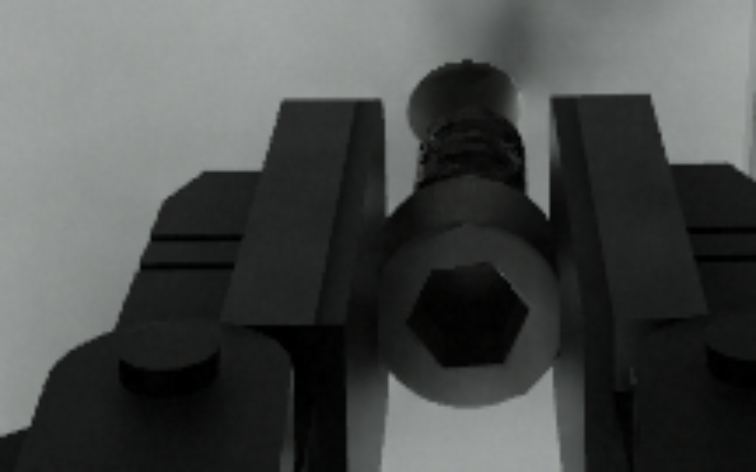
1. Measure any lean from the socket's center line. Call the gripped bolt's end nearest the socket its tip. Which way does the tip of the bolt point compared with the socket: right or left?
Right
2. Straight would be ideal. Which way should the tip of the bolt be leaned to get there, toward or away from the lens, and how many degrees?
Toward the lens, 16°
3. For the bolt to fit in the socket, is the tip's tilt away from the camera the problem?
Yes
